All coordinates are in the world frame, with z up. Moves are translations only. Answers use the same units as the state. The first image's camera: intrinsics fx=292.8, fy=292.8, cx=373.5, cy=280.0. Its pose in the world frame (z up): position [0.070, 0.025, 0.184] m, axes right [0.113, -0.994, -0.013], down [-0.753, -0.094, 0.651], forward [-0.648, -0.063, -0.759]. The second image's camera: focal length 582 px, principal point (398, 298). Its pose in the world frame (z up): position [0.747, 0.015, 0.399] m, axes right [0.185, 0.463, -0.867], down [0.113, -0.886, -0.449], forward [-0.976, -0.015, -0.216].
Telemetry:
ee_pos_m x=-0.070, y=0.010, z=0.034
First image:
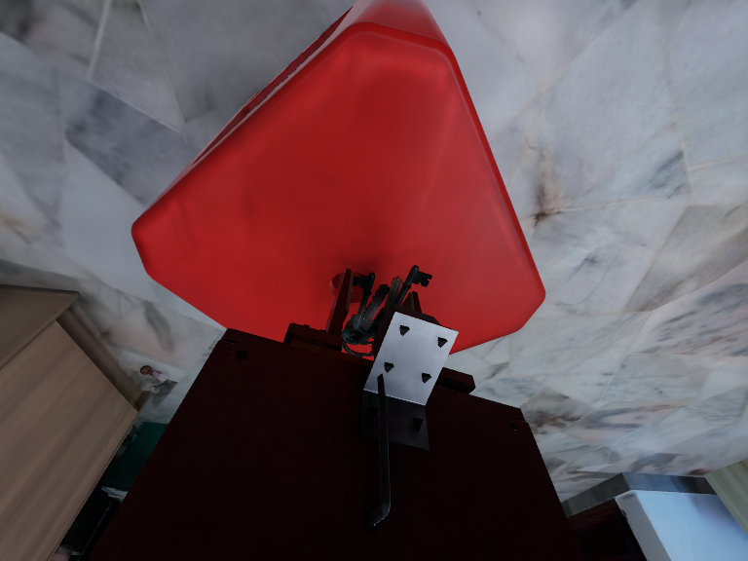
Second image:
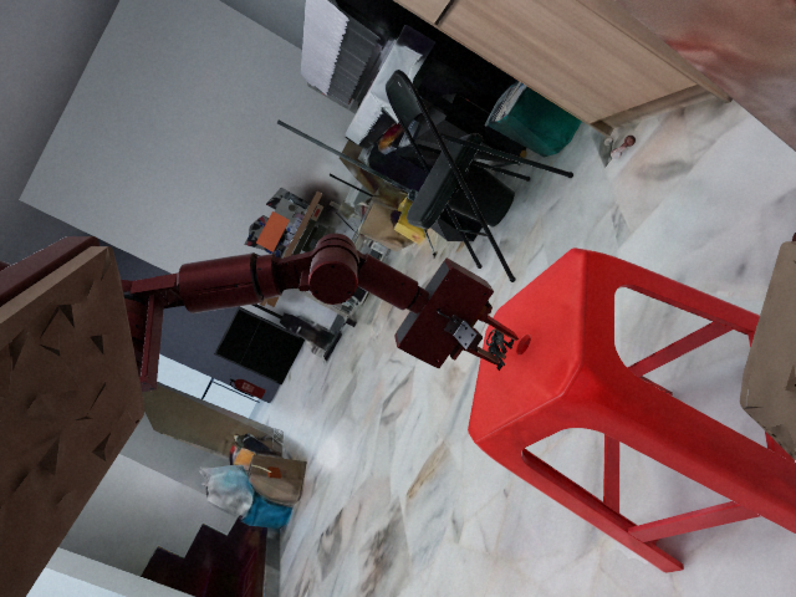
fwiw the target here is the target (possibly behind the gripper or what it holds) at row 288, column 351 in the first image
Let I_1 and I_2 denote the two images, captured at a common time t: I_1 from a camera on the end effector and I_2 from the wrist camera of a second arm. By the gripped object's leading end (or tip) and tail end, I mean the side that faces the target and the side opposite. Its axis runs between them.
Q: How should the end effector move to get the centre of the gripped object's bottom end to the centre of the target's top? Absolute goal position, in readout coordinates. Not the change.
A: x=-0.086, y=0.027, z=-0.004

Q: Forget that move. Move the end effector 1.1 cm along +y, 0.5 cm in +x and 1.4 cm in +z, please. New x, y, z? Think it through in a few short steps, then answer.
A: Now at x=-0.070, y=0.010, z=0.034
Move by x=0.005, y=0.011, z=0.014
x: -0.070 + 0.005 = -0.065
y: 0.010 + 0.011 = 0.021
z: 0.034 + 0.014 = 0.048
So: x=-0.065, y=0.021, z=0.048
